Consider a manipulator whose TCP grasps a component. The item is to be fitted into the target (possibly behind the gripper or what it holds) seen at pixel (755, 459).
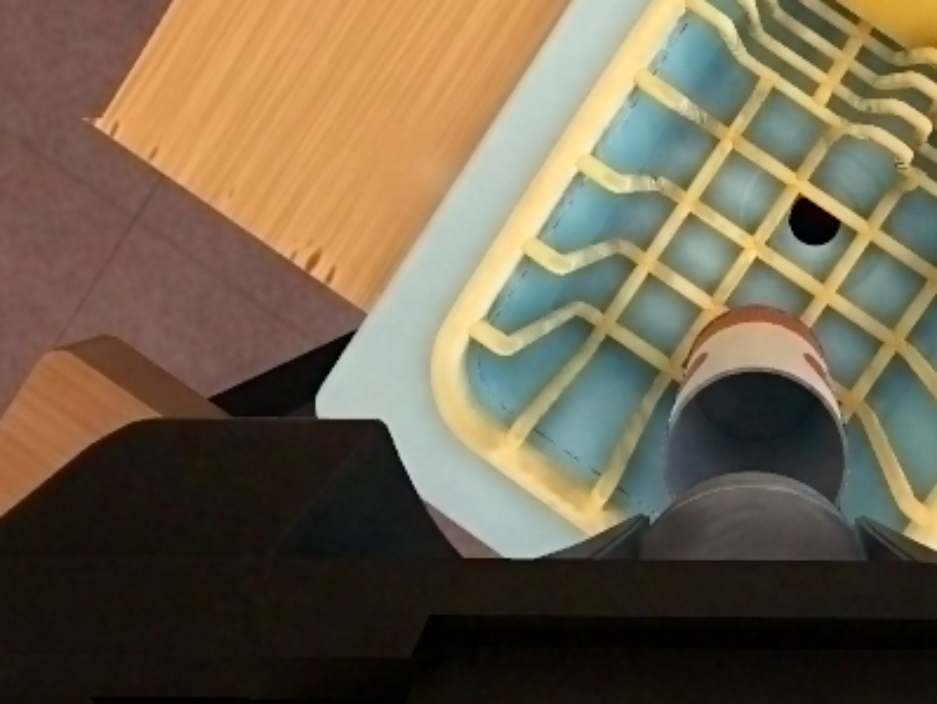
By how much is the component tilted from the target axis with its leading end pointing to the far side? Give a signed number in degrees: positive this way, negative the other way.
-12
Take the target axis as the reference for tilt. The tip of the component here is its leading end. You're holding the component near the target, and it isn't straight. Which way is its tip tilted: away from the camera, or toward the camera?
toward
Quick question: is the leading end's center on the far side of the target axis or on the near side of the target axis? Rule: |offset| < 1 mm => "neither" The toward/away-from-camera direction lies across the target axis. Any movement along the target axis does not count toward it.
Far side
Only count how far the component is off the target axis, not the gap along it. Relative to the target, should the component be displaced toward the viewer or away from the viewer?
Toward the viewer
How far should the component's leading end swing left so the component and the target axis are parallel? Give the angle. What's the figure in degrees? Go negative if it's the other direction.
-2
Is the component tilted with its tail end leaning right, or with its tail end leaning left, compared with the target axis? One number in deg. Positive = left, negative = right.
-2
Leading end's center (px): [751, 558]
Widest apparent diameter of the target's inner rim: 179 px
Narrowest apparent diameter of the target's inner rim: 173 px
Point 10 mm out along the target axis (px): [754, 481]
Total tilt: 13°
